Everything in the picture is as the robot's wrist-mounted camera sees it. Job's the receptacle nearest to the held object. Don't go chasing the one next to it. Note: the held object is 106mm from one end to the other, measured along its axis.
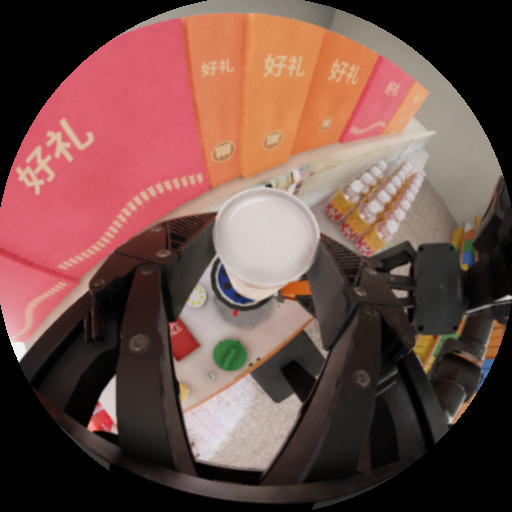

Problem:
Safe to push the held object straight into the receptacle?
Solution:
Not yet. Shift the held object 13.0 mm to the left and 3.9 mm toward the bottom of the picture. Then slide it straight in.
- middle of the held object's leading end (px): [256, 272]
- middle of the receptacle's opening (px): [244, 276]
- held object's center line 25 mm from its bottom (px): [257, 266]
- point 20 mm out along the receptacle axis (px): [244, 272]
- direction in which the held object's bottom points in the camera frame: [-0.06, 0.31, 0.95]

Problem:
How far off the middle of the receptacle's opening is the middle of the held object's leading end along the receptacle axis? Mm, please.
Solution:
Unclear from nearly end-on: probably 0 to 13 mm. A look from the side would settle it.
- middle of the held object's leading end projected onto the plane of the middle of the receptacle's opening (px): [255, 273]
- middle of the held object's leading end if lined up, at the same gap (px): [244, 275]
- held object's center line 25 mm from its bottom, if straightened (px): [257, 266]
